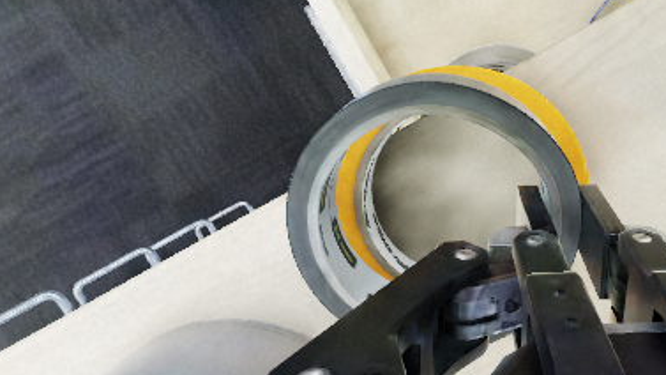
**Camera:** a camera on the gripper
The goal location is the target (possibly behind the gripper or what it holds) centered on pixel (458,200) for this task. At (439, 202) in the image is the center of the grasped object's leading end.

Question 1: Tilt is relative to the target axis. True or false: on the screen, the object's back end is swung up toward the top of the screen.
False
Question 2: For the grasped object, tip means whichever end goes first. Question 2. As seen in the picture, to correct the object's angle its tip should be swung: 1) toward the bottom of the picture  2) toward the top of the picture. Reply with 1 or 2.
1
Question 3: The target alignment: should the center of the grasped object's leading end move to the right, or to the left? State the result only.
Right
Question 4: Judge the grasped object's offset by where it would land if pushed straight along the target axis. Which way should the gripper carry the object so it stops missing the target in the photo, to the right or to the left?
It should carry it to the right.
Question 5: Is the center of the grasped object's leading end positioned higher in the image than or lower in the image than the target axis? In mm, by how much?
Higher, 2.3 mm
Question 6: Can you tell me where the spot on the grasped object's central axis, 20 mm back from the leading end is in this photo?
(437, 224)
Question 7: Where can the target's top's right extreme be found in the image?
(590, 198)
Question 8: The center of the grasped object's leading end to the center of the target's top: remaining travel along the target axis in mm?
Can't tell exactly from nearly end-on: probably 9 to 29 mm. A look from the side would help.
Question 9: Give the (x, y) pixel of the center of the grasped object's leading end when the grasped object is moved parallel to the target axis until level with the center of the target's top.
(440, 194)
